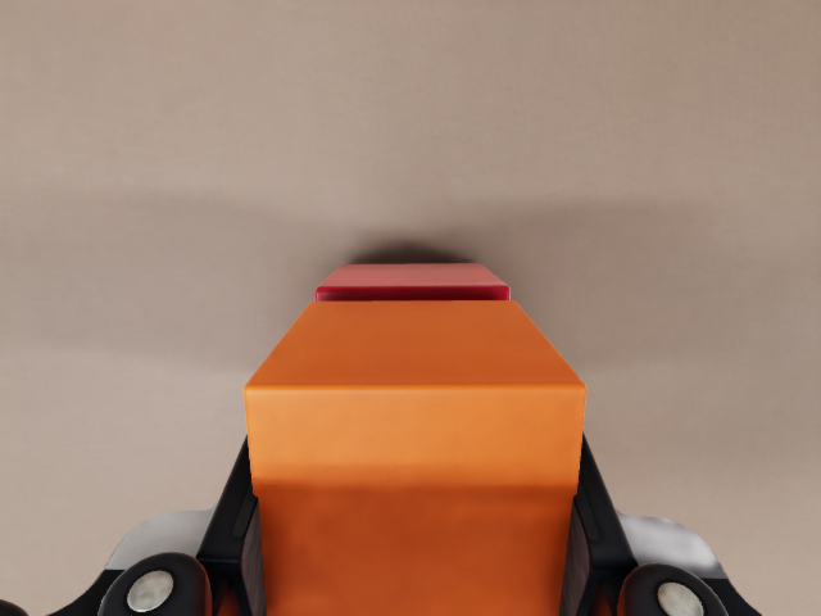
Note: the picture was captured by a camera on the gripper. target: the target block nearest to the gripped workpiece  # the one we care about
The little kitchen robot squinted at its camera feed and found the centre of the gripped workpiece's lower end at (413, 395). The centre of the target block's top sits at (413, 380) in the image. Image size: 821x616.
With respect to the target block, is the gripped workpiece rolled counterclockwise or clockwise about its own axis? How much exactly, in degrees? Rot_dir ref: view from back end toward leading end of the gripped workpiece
0.1° clockwise
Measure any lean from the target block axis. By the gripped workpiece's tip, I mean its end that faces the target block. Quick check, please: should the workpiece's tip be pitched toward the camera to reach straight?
No
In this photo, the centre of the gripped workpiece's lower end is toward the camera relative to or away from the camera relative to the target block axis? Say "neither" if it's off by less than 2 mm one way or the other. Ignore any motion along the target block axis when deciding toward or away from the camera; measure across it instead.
away
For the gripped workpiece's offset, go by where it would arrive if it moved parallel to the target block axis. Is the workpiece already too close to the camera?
No
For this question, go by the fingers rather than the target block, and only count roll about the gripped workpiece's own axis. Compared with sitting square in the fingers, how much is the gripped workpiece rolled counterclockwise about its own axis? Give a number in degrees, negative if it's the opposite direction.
1.4
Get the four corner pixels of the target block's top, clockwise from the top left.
(313, 286), (512, 285), (505, 466), (321, 468)
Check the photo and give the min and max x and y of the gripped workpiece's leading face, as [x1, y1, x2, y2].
[309, 299, 516, 482]
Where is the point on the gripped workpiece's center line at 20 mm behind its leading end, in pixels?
(413, 436)
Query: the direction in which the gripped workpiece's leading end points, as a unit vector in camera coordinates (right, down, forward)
[0.00, -0.26, 0.97]
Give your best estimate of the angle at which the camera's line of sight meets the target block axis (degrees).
20.1
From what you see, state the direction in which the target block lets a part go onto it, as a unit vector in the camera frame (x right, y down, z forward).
[-0.01, -0.20, 0.98]
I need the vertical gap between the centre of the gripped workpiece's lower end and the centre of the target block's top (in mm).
3
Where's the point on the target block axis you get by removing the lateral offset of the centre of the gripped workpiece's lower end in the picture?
(413, 384)
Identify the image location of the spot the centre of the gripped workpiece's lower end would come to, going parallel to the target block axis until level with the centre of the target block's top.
(413, 391)
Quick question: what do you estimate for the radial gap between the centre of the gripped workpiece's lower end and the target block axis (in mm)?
3
